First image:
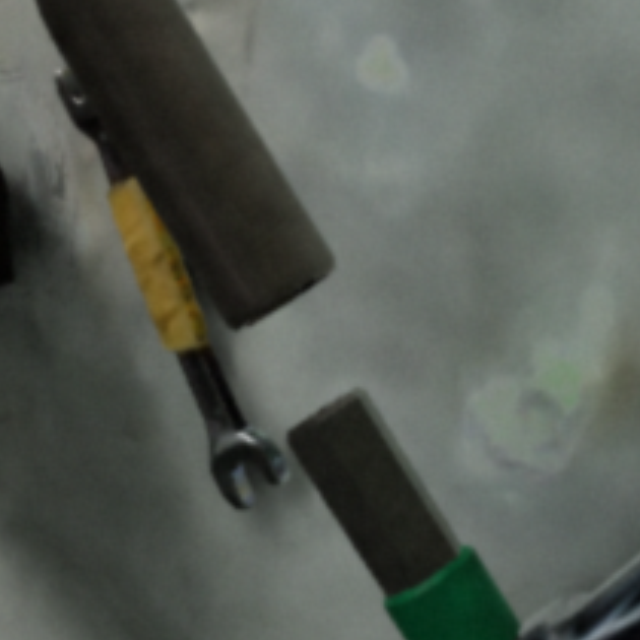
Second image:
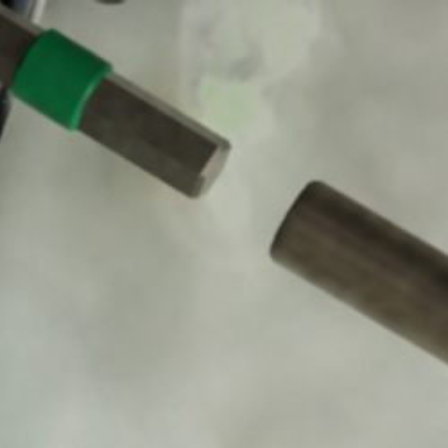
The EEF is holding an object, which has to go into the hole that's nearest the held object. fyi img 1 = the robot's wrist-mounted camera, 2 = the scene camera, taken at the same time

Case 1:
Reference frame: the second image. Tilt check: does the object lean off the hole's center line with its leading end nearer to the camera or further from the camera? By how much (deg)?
0°
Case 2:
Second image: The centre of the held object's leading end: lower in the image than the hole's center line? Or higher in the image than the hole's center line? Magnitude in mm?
higher, 0.1 mm
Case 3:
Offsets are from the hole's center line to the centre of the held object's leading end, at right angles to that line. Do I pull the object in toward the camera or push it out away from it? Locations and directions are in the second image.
Push it out away from the camera, 5.6 mm.
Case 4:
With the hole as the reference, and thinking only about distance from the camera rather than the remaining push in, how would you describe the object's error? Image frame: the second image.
Closer to the camera than the target
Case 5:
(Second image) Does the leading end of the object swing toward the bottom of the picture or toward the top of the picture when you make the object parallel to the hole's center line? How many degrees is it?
up, 1°
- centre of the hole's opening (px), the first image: (286, 299)
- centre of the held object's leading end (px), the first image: (322, 408)
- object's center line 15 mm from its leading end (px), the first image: (405, 541)
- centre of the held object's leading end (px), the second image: (214, 172)
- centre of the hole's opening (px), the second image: (291, 218)
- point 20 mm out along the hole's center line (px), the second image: (161, 142)
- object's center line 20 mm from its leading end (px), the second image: (84, 94)
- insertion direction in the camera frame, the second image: [0.85, 0.51, -0.13]
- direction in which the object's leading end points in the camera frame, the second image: [0.85, 0.52, -0.12]
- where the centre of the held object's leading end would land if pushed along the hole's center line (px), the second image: (286, 214)
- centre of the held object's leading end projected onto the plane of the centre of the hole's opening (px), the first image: (260, 312)
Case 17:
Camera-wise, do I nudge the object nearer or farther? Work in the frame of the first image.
farther
